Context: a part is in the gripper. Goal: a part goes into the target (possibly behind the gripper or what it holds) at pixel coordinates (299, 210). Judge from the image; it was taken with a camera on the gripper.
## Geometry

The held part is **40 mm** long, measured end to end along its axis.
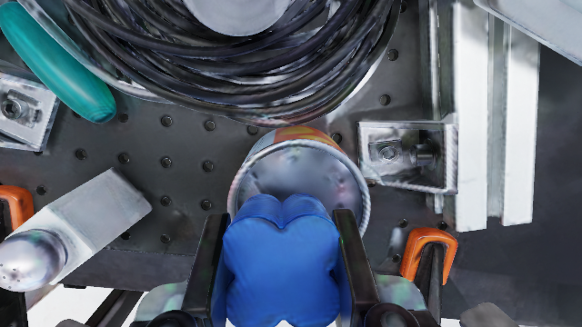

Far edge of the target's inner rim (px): (301, 267)
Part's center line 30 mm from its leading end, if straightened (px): (282, 277)
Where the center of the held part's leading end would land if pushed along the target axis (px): (282, 227)

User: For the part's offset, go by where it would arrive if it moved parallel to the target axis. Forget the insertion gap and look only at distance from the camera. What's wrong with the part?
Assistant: Too far from the camera.

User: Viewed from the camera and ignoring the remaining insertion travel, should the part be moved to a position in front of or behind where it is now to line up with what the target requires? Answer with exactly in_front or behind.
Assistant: in_front
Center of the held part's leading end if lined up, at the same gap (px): (299, 217)
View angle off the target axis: 23.0 deg
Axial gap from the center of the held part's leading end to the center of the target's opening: 8 mm
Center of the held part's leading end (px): (282, 235)

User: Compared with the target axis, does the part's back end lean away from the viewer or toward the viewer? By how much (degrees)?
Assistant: Toward, 10.2 deg

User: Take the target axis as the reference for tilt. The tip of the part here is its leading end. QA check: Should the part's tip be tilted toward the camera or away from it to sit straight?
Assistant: The tip should be tilted 10.2° toward the camera.
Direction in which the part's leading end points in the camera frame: [-0.02, -0.07, 1.00]
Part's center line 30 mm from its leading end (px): (282, 262)
